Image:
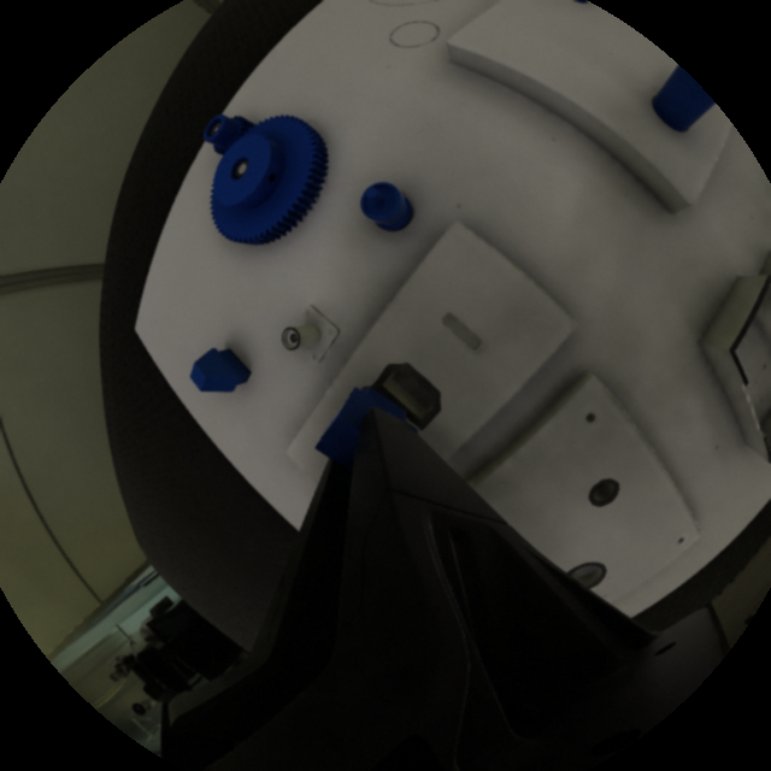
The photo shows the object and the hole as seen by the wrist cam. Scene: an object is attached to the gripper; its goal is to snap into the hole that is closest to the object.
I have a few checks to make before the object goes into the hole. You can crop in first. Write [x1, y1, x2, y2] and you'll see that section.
[330, 330, 460, 460]
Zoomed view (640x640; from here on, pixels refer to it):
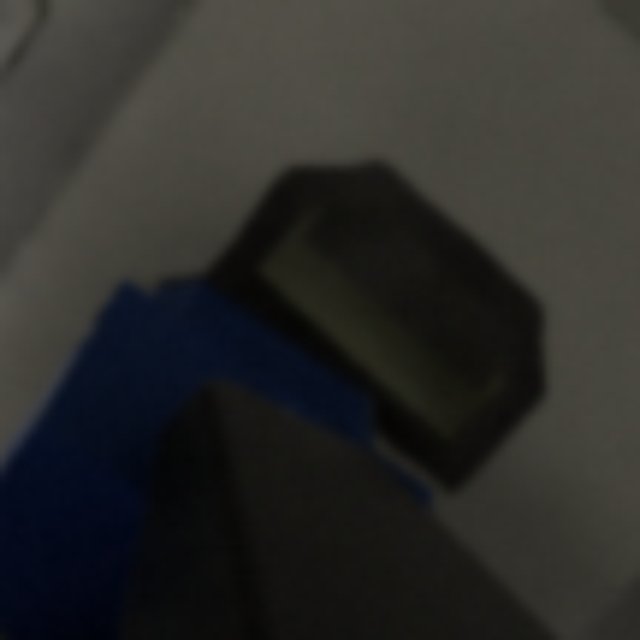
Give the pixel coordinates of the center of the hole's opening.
(392, 311)
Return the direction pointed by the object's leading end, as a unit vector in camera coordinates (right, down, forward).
[0.16, -0.40, 0.90]
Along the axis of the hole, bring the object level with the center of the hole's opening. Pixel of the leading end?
(310, 322)
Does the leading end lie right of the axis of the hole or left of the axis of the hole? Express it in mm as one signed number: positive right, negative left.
-6
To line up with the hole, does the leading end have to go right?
Yes
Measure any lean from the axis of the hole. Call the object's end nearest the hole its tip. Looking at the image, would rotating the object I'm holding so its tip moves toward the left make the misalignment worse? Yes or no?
Yes
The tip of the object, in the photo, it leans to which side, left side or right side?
left
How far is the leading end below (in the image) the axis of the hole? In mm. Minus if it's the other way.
1
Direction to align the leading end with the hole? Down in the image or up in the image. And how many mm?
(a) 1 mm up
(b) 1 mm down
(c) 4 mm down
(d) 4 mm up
a
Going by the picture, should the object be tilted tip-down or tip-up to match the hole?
tip-down
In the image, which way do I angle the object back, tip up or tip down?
Tip down
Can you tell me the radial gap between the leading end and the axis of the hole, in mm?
6 mm
